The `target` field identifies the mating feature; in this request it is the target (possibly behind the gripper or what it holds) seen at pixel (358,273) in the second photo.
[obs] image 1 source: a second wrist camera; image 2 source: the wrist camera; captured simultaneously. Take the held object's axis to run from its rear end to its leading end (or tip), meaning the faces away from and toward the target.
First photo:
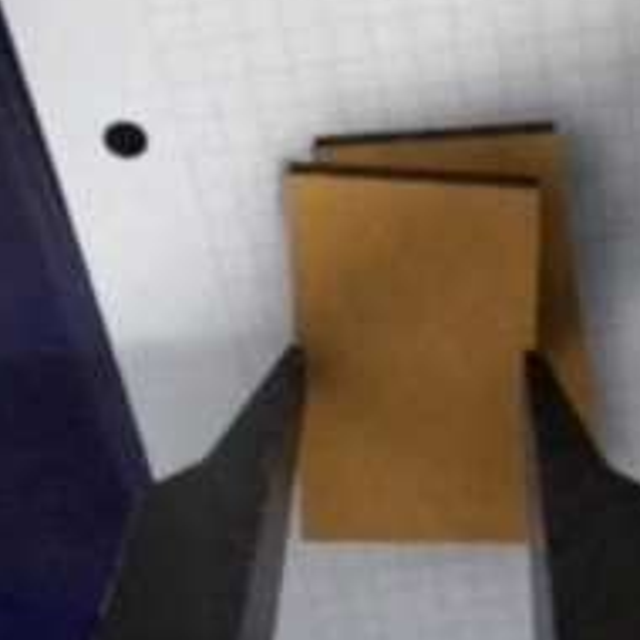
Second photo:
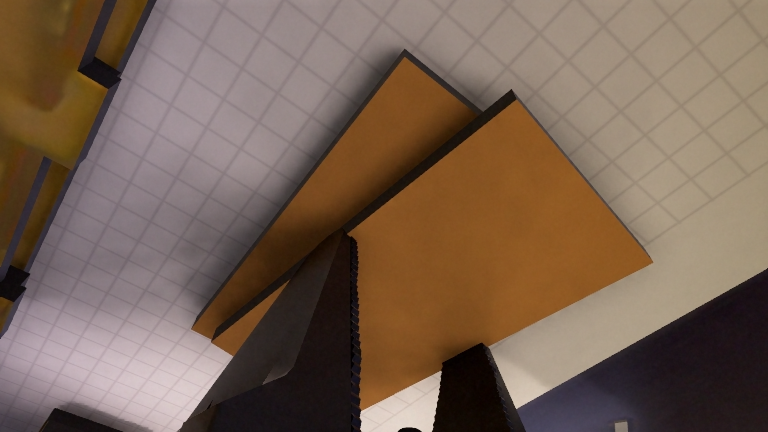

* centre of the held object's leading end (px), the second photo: (405,290)
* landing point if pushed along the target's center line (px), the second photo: (405,285)
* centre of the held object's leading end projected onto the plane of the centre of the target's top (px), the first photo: (418,354)
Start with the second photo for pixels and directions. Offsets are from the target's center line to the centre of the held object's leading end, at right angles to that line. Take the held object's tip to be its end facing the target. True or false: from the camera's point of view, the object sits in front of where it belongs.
False
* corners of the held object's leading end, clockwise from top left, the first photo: (290,160), (552,167), (526,529), (303,523)
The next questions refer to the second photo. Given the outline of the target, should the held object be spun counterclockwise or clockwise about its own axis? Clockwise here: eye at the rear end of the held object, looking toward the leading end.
counterclockwise
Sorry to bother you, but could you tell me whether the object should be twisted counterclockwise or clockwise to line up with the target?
Counterclockwise
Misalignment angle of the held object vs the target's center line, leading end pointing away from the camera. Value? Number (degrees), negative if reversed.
0
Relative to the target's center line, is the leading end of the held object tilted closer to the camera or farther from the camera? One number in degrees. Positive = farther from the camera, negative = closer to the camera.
0
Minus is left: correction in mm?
-7.3 mm
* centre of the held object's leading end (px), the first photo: (418,360)
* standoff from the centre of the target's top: 1.1 mm
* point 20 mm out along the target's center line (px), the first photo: (470,449)
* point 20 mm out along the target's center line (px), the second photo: (346,387)
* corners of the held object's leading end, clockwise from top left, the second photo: (203,325), (516,86), (643,249), (340,408)
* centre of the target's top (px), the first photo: (468,333)
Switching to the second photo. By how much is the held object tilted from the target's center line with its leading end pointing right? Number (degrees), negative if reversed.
0
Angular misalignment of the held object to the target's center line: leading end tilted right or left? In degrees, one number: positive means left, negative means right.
0
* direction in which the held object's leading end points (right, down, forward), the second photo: [0.02, -0.59, 0.80]
